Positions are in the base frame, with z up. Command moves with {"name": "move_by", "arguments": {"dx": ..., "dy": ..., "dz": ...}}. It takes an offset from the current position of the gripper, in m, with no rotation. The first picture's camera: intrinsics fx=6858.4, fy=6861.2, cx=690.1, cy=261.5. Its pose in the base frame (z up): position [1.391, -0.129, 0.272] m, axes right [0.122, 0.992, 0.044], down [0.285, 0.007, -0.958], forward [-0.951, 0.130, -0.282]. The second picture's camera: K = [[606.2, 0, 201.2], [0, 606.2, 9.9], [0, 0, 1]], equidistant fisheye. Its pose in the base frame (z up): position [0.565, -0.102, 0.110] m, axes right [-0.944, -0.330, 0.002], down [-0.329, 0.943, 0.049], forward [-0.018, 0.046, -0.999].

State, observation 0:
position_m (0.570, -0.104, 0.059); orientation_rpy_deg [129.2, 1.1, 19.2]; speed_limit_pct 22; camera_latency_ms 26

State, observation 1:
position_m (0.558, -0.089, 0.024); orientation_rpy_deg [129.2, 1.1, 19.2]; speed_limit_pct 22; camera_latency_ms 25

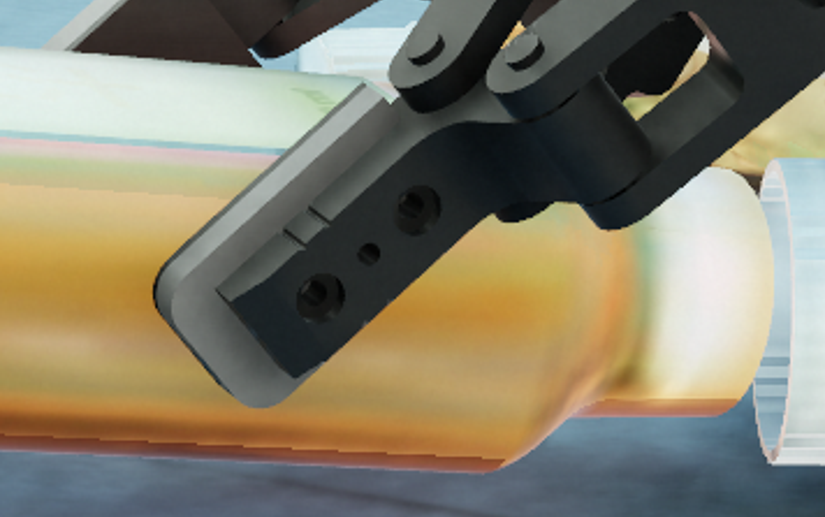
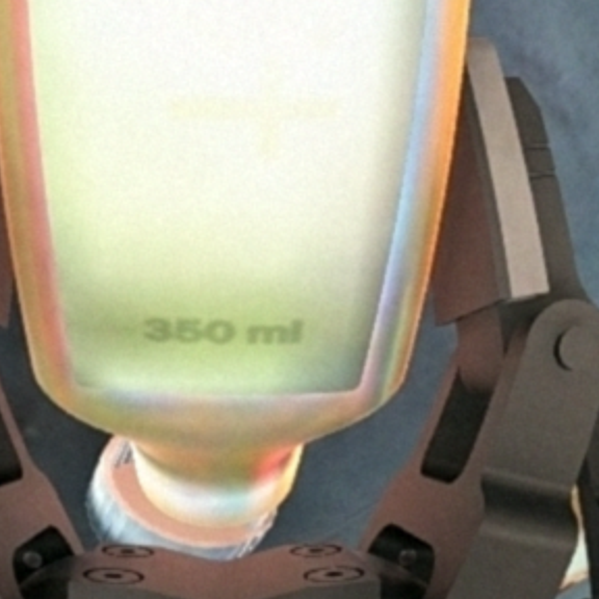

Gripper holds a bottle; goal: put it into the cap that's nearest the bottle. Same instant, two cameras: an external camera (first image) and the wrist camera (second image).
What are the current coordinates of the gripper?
(0.558, -0.089, 0.024)
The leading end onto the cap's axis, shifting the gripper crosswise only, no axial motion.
{"name": "move_by", "arguments": {"dx": 0.003, "dy": 0.000, "dz": -0.002}}
